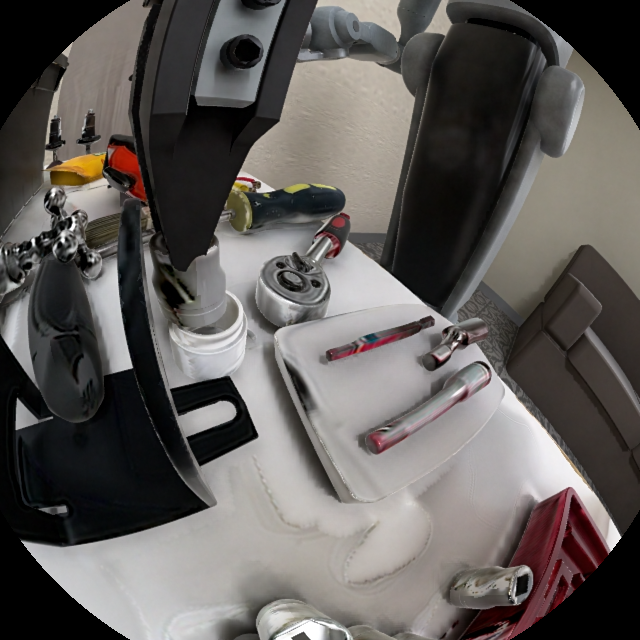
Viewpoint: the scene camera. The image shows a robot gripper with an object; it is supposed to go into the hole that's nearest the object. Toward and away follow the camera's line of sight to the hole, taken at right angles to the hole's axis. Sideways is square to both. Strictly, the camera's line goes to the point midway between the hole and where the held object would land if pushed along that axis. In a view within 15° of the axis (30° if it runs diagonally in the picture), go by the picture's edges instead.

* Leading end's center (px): (192, 305)
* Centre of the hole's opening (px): (206, 309)
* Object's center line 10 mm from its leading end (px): (190, 278)
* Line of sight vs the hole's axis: 48°
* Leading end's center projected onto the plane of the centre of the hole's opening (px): (193, 312)
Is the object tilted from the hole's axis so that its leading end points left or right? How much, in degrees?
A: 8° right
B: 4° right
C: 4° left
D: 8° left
B
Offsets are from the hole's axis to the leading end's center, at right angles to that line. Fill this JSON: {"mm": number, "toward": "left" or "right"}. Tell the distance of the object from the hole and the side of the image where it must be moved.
{"mm": 4.4, "toward": "right"}
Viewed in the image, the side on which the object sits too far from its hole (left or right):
Left
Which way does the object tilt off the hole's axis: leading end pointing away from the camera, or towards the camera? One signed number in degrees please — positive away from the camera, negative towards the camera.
1
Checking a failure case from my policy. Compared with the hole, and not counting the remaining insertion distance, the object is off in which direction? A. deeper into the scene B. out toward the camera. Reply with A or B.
B
